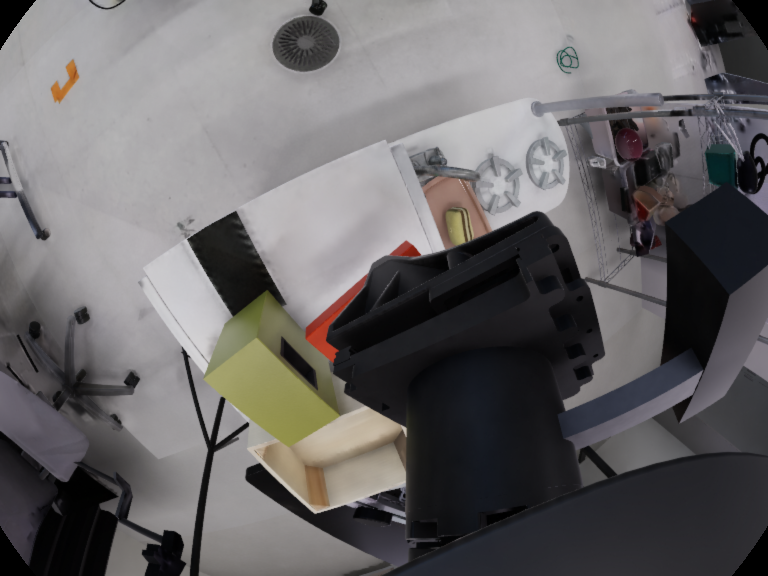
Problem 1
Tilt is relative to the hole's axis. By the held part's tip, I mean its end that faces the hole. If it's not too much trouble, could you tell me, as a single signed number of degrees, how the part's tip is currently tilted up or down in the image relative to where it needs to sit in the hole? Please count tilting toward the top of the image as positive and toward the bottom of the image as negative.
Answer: -5°

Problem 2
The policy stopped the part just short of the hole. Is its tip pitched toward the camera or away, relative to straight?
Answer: Its tip is pitched away from the camera.

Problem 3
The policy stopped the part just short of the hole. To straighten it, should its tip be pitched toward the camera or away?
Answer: Its tip should be pitched toward the camera.

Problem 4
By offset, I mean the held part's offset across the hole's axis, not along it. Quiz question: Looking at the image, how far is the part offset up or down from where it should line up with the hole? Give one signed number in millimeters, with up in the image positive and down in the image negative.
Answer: +1.9 mm

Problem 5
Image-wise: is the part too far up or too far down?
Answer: Too far up
